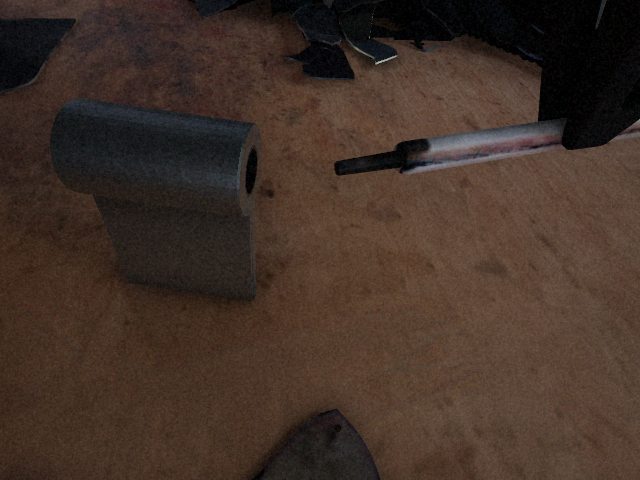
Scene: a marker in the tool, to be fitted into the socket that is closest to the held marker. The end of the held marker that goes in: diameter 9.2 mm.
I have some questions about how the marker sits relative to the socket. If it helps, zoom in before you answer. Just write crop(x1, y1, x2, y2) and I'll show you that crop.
crop(150, 50, 410, 310)
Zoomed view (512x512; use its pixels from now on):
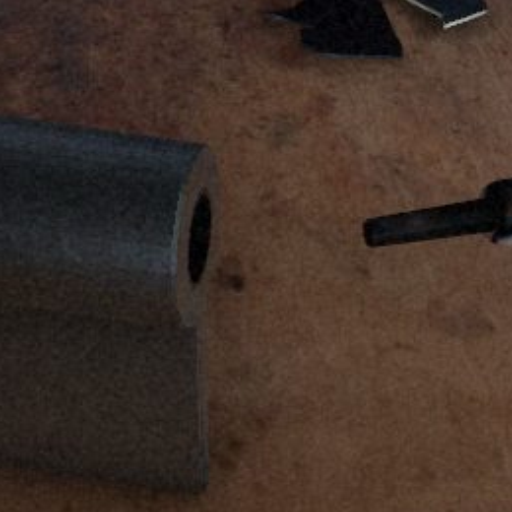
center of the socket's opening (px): (200, 239)
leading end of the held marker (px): (364, 234)
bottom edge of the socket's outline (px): (195, 283)
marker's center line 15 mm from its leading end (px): (466, 218)
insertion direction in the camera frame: [-0.99, -0.15, 0.02]
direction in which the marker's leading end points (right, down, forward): [-0.96, 0.19, -0.20]
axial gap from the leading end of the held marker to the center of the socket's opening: 22 mm
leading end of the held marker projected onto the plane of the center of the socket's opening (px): (203, 210)
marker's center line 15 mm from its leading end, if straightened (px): (473, 249)

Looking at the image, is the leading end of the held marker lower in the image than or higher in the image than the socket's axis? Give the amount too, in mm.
higher, 4 mm

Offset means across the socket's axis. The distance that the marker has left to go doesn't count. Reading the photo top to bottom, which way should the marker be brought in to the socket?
Toward the bottom

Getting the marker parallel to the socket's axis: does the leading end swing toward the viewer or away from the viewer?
away

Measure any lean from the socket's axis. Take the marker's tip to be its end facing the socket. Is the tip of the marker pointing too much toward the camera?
Yes

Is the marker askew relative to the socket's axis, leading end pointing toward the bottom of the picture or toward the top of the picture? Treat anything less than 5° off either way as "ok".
down

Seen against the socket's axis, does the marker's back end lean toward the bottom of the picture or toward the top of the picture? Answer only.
up
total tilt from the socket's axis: 23°
